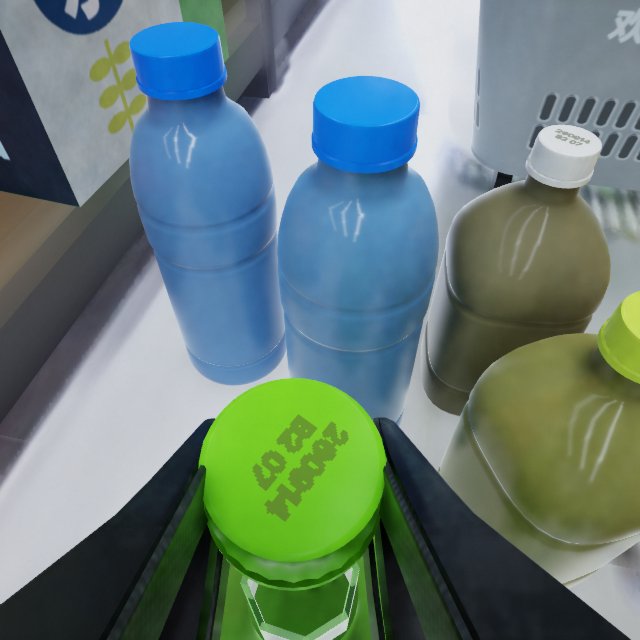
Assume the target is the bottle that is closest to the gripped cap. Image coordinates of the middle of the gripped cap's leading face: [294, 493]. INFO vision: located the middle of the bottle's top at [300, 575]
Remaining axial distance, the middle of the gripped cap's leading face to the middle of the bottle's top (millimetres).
Hard to tell when looking along the axis: probably 18 to 31 mm. A side view would settle it.
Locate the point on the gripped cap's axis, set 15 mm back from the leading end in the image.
[293, 465]
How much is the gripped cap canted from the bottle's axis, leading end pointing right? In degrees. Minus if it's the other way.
-1
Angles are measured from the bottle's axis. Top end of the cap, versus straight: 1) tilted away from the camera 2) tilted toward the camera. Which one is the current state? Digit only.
2
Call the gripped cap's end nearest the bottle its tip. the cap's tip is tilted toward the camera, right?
no
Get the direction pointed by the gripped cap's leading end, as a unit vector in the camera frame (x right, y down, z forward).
[-0.03, 0.58, 0.82]
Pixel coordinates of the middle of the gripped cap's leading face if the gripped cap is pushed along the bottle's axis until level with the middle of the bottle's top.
[299, 539]
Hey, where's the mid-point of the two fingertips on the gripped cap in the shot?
[294, 446]
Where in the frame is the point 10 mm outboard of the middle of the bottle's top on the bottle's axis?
[298, 561]
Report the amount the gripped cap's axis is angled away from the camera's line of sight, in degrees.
16°
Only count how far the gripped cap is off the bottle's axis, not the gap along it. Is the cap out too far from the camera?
Yes
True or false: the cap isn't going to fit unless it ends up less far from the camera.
True
